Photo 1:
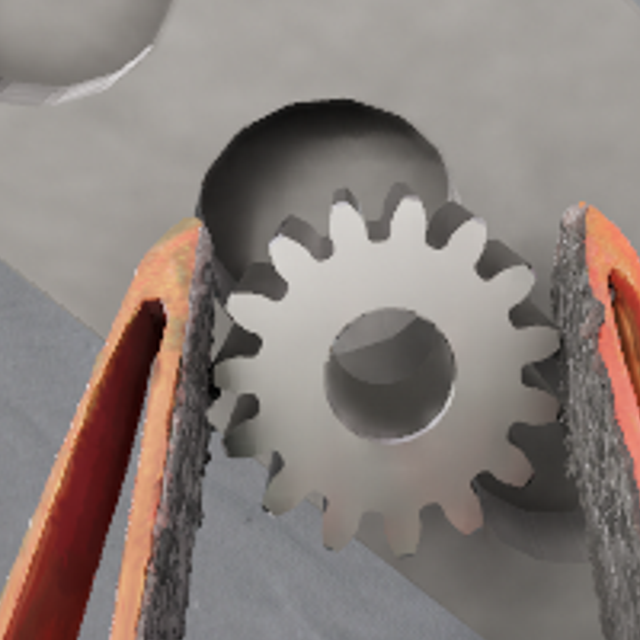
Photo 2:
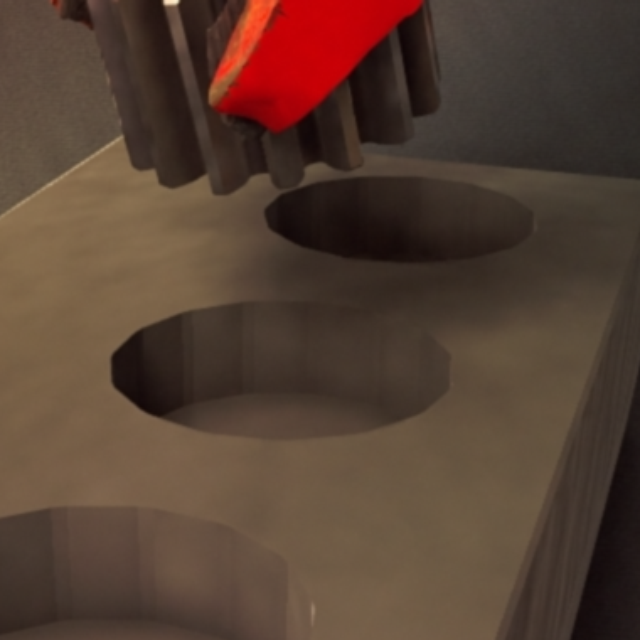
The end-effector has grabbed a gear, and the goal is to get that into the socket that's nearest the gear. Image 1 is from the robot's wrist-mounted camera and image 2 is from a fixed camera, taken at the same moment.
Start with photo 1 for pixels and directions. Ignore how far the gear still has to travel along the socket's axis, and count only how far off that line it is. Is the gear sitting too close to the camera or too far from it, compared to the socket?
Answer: Too far
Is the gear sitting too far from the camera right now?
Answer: Yes
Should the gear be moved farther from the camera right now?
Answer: No
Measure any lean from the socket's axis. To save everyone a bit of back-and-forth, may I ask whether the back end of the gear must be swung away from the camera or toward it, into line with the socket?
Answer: Away
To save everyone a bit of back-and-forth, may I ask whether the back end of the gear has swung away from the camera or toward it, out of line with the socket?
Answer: Toward
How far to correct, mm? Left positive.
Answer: 6.0 mm
